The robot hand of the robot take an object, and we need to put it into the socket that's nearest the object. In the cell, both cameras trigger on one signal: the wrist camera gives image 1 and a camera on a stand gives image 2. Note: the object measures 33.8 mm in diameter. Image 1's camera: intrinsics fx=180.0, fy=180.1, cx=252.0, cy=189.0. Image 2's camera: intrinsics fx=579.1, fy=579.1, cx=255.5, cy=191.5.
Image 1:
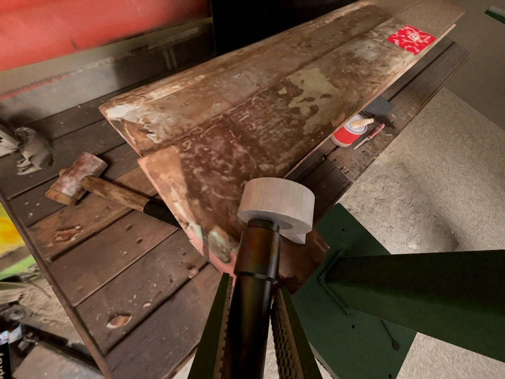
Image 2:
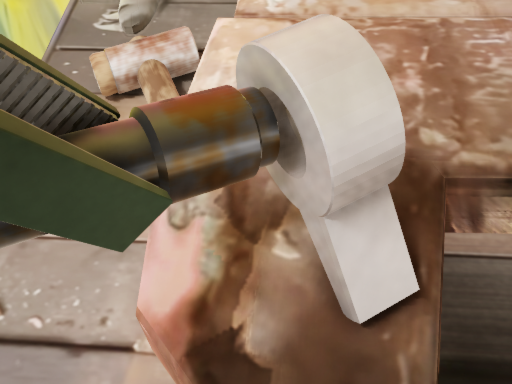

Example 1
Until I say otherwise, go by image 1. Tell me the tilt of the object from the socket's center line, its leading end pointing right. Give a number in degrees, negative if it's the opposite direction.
-2

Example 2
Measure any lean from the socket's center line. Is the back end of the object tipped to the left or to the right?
right

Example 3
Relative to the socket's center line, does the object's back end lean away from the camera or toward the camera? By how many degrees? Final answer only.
Toward, 11 degrees

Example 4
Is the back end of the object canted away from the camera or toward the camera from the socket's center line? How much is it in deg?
Toward, 11 degrees
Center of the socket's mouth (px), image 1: (273, 223)
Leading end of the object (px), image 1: (263, 224)
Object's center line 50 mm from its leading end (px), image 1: (253, 286)
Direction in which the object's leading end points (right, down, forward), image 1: [0.18, -0.80, 0.57]
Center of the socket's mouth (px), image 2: (279, 133)
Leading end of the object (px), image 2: (263, 125)
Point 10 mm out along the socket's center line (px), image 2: (254, 144)
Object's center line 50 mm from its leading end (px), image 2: (131, 162)
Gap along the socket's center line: 2.2 mm
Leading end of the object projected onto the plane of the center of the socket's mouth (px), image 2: (268, 122)
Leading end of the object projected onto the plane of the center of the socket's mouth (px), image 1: (264, 221)
